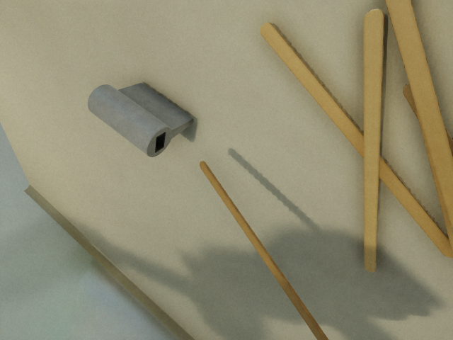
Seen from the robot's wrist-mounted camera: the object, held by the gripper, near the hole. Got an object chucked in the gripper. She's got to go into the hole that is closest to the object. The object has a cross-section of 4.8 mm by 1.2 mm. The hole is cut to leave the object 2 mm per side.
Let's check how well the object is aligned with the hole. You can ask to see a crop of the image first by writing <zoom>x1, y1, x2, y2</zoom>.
<zoom>150, 110, 300, 260</zoom>
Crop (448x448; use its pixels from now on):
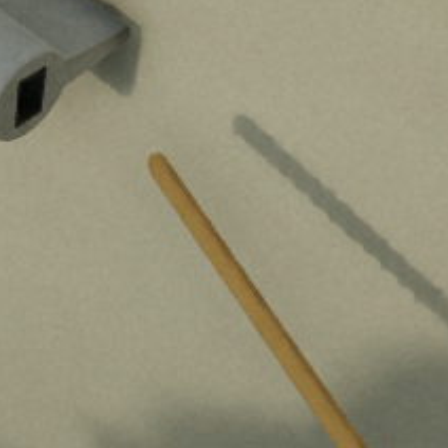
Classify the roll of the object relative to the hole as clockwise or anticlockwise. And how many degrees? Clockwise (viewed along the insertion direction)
Unclear from this view: probably between 6 deg clockwise and 26 deg anticlockwise. I'd look again from closer, or from another side.
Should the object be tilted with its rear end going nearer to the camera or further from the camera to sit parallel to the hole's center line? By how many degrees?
further, 6 deg
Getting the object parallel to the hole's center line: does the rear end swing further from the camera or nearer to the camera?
further
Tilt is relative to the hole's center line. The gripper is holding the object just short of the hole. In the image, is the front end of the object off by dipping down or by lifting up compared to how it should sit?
up
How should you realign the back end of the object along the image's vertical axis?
Tilt it up
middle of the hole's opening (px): (30, 97)
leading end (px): (151, 156)
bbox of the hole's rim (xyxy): [17, 70, 44, 124]
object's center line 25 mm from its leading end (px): (242, 289)
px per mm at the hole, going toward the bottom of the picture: 6.3
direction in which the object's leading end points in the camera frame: [-0.55, -0.77, 0.32]
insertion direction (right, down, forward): [-0.79, -0.57, 0.21]
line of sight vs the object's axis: 67 deg
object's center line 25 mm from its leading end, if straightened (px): (283, 252)
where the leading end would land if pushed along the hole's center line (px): (44, 78)
